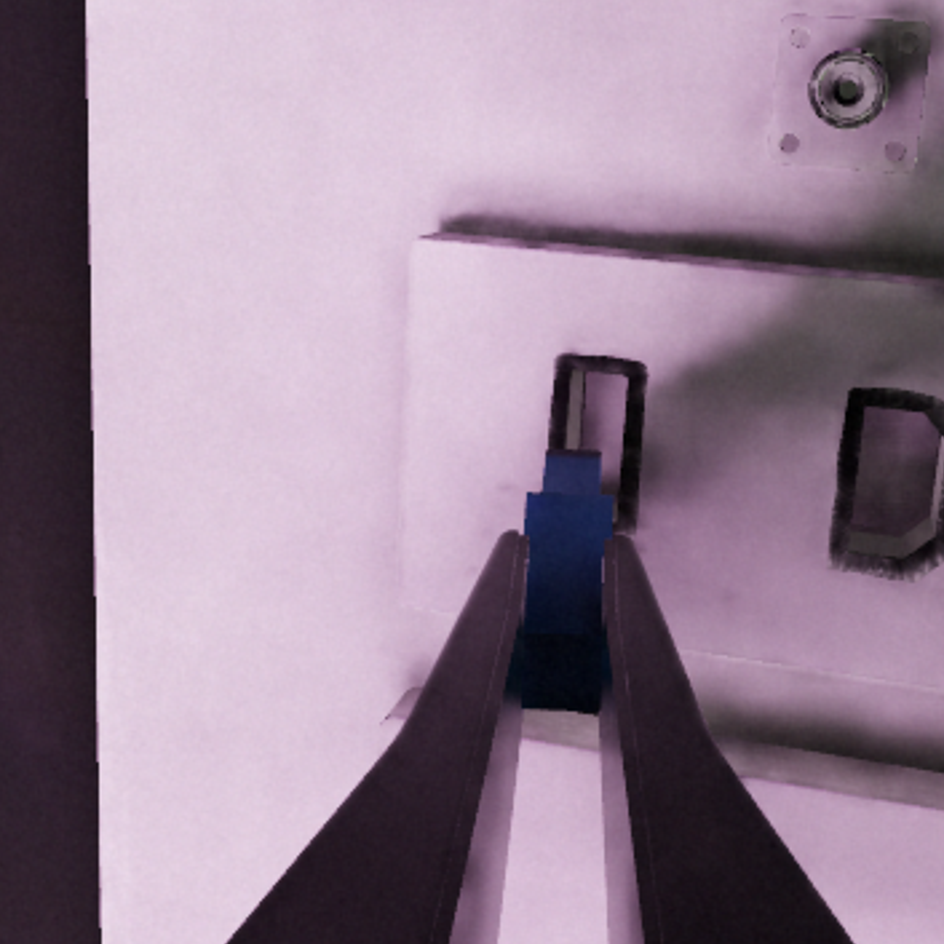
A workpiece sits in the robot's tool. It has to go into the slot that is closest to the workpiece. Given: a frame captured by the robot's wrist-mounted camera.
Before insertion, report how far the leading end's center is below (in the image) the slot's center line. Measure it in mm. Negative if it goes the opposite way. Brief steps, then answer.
Leading end at (572, 516), slot at (593, 448)
Gap along the axis ≈ 9.8 mm
Pushed straight in, it lands at (589, 492)
Its miss has a component of 44.8 px toward the bottom of the picture
Scale that way ≈ 7.73 px/mm
Offset = 44.8 / 7.73 = 5.8 mm
=> 5.8
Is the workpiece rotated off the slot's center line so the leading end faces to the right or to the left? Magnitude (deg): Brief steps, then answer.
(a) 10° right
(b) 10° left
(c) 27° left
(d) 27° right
Leading end at (572, 516)
20 mm back along its center line: (564, 628)
If it were straight, that would be at (528, 577)
The difference has a component of 33.0 px to the right
At about 9.59 px/mm, that's 33.0 / 9.59 = 3.4 mm
Its tail end leans asin(3.4 / 20) = 10° that way, so its leading end points to the left
=> b
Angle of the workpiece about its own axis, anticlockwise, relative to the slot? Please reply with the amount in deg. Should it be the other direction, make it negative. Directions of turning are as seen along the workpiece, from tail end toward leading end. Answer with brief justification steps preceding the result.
Across its leading end, its midline runs from (545, 515) to (599, 517)
Matched to the slot, that would run from (545, 515) to (599, 518)
So it's rolled about 1° anticlockwise
=> 1
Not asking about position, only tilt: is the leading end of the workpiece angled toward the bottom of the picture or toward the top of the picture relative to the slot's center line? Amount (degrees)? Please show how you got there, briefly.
Leading end at (572, 516)
20 mm back along its center line: (564, 628)
If it were straight, that would be at (528, 577)
The difference has a component of 51.9 px toward the bottom of the picture
At about 9.29 px/mm, that's 51.9 / 9.29 = 5.6 mm
Its tail end leans asin(5.6 / 20) = 16° that way, so its leading end points toward the top of the picture
=> up, 16°
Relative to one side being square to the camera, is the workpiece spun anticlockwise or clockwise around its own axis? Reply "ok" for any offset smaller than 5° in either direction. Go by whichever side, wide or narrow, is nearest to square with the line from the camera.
ok
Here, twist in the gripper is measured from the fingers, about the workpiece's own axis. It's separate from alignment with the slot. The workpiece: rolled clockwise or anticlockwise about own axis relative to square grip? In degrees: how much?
0°
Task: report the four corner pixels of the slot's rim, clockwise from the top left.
(569, 368), (628, 375), (616, 526), (559, 518)
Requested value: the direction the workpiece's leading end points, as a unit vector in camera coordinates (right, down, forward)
[0.02, -0.46, 0.89]
